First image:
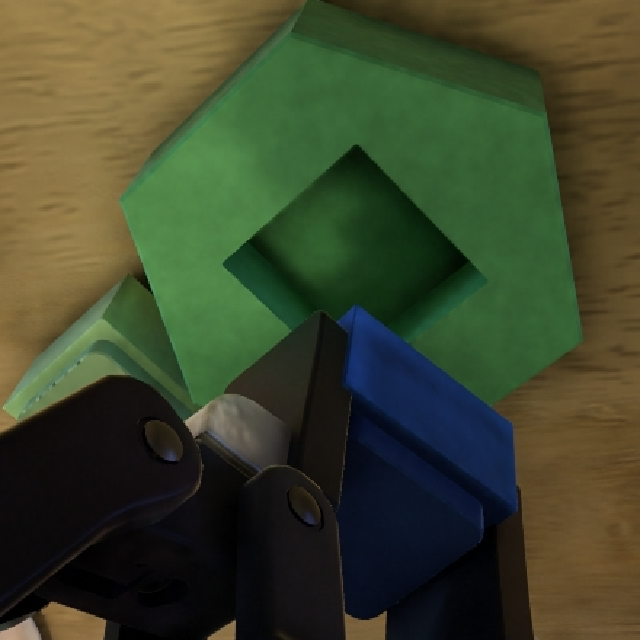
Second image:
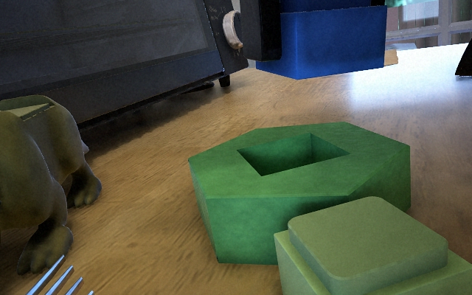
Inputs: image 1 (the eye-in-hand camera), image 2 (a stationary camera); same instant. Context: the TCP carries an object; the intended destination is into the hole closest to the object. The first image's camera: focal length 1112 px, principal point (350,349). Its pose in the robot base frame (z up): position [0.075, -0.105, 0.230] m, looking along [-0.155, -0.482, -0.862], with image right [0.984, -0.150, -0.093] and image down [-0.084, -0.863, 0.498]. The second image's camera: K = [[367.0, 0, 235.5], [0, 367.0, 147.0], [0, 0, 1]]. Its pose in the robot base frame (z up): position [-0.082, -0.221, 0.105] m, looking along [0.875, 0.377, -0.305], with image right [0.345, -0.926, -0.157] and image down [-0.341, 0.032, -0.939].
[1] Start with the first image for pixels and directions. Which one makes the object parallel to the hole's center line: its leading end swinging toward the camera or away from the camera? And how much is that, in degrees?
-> Away, 5 deg
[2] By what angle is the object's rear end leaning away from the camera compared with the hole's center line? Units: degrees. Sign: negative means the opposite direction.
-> +5
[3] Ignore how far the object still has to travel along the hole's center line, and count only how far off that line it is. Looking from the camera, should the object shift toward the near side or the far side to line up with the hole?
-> Near side
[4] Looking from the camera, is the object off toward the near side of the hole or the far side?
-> Far side
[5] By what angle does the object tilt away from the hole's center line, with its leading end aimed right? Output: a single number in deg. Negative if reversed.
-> -1
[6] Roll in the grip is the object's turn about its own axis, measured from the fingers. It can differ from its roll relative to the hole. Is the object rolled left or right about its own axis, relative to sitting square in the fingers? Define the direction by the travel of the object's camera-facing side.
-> Left
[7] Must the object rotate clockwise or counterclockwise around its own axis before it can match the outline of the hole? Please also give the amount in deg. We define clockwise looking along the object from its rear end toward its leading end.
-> Clockwise, 5 deg
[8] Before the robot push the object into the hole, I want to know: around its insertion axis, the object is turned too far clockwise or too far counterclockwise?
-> Too far counterclockwise
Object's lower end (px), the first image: (367,425)
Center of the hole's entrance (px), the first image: (354,272)
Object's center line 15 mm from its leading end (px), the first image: (360,491)
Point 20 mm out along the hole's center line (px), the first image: (342,328)
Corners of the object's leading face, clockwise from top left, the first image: (224,426), (356,303), (514,424), (377,531)
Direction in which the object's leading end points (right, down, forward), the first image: [0.08, -0.57, 0.82]
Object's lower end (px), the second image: (315,68)
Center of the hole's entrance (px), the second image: (288,151)
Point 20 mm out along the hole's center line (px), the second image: (282,100)
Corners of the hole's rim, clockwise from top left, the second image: (236,149), (309,132), (351,153), (261,176)
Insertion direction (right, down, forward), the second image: [0.16, 0.94, 0.30]
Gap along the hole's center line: 30 mm
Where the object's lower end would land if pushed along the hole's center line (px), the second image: (322,148)
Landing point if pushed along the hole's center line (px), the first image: (380,332)
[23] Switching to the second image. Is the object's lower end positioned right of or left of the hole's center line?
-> Right
